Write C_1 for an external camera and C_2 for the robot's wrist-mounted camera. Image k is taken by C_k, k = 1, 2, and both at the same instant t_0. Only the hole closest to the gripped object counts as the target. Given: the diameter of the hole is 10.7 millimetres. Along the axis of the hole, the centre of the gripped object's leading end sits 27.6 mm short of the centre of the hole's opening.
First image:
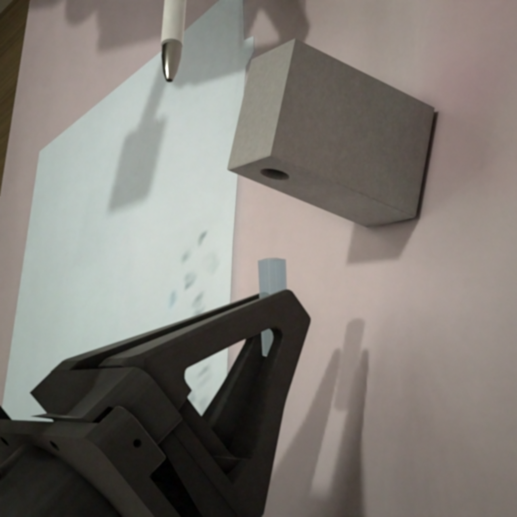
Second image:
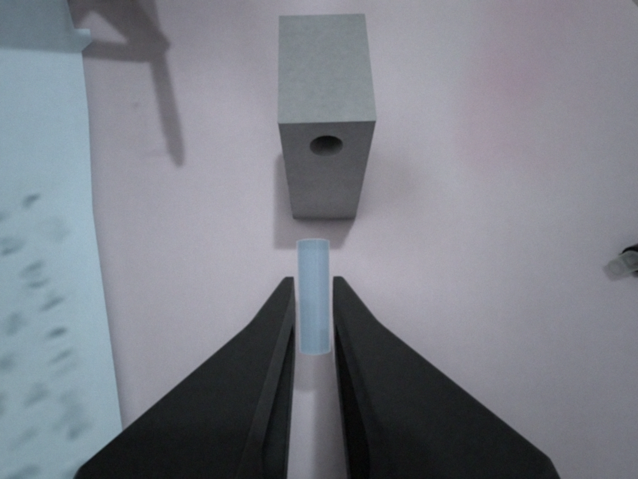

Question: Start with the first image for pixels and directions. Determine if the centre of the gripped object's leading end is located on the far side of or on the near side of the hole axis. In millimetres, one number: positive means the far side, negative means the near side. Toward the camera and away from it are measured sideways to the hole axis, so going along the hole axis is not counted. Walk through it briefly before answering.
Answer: The first image: leading end at (271, 258), hole at (274, 174)
The second image: leading end at (312, 239), hole at (326, 146)
Let g be the gap along the axis, d the offset away from the first image's camera, and s the offset to the right in the first image
s ≈ 5.1 mm
In the first image it looks 29.0 mm out along the axis: 0.94 g + 0.33 d = 29.0
In the second image it looks -5.5 mm across the axis (right is positive): -0.88 d + 0.47 s = -5.5
Solving: g = 27.7 mm, d = 9.0 mm
Answer: 9.0
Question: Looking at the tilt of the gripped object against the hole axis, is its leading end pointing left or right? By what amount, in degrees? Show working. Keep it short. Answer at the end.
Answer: Leading end at (271, 258)
10 mm back along its center line: (273, 287)
If it were straight, that would be at (266, 285)
The difference has a component of 7.1 px right
At about 2.87 px/mm, that's 7.1 / 2.87 = 2.5 mm
Its back end leans asin(2.5 / 10) = 14° that way, so its leading end points left
Answer: 14 deg left
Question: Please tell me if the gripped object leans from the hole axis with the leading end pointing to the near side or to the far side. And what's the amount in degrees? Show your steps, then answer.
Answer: If it were straight, the gripped object would be seen about 75° from end-on
It's seen about 85° from end-on
Its back end leans 85 - 75 = 10° to the far side, so its leading end points to the near side
Answer: 10 deg to the near side
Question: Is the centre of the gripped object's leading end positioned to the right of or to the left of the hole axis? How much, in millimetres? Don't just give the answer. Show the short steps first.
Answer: Leading end at (271, 258), hole at (274, 174)
Gap along the axis ≈ 27.6 mm
Pushed straight in, it lands at (287, 185)
Its miss has a component of 14.5 px right
Scale that way ≈ 2.84 px/mm
Offset = 14.5 / 2.84 = 5.1 mm
Answer: 5.1 mm right
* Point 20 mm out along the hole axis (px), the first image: (263, 228)
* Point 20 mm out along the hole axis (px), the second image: (329, 203)
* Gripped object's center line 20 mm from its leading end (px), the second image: (314, 305)
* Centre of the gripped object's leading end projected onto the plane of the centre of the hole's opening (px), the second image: (310, 162)
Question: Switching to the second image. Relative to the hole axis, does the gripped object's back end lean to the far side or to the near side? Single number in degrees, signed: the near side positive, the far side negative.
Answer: -17
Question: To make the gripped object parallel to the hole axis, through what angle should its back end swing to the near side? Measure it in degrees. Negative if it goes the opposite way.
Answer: 17
